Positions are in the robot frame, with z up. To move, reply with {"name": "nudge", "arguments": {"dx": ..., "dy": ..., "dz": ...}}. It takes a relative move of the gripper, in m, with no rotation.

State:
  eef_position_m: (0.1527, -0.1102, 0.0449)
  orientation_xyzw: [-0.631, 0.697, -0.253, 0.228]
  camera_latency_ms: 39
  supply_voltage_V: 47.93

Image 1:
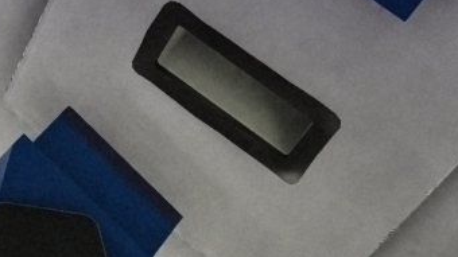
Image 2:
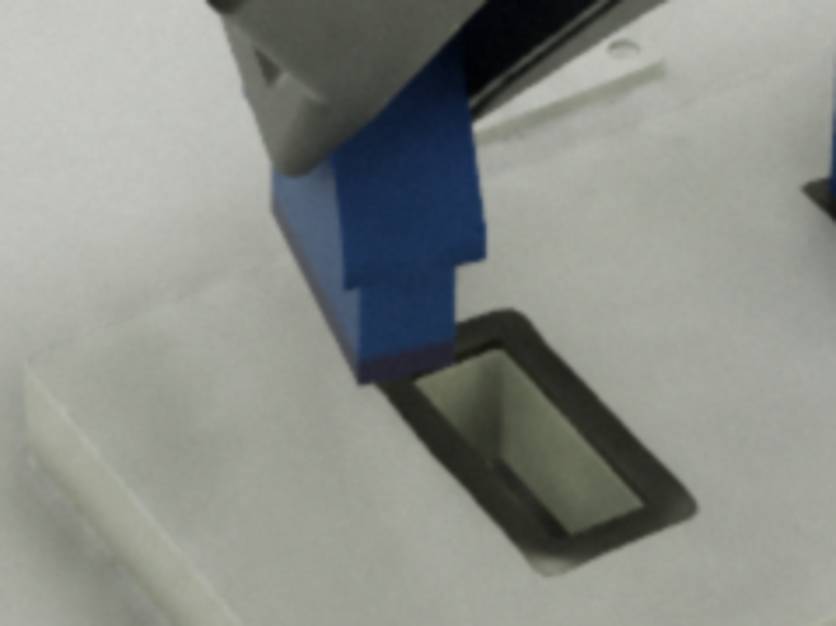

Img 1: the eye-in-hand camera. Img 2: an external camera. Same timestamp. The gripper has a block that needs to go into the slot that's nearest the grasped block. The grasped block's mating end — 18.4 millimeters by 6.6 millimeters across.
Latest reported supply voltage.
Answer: 47.93 V

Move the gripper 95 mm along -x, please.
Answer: {"name": "nudge", "arguments": {"dx": -0.0950, "dy": 0.0000, "dz": 0.0000}}
